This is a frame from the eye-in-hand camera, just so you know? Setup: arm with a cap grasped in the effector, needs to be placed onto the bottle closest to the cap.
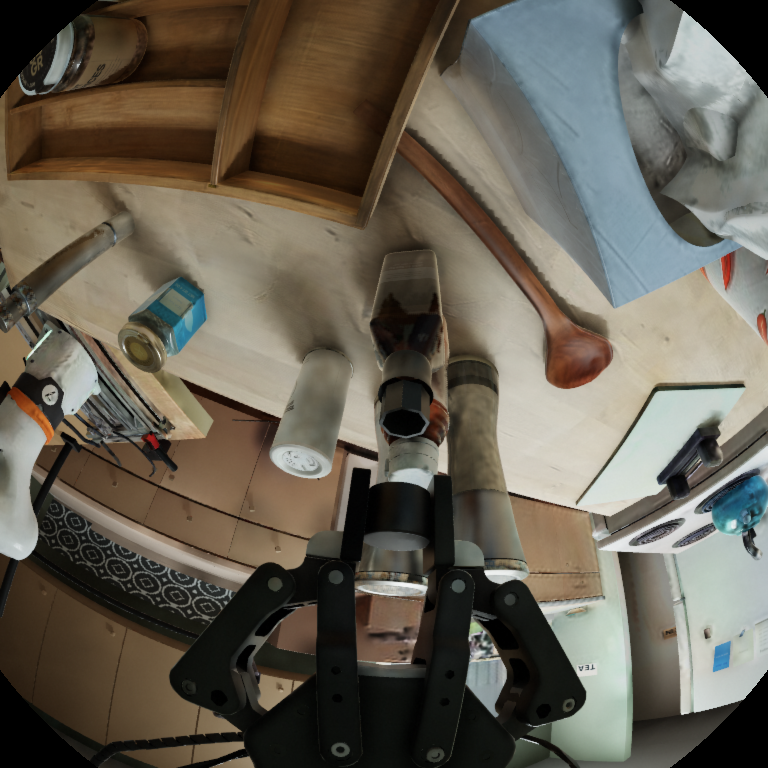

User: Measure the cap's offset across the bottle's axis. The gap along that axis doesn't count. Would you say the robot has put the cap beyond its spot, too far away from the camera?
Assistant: Yes
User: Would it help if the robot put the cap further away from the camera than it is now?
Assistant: No
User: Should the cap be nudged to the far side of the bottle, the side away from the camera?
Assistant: No
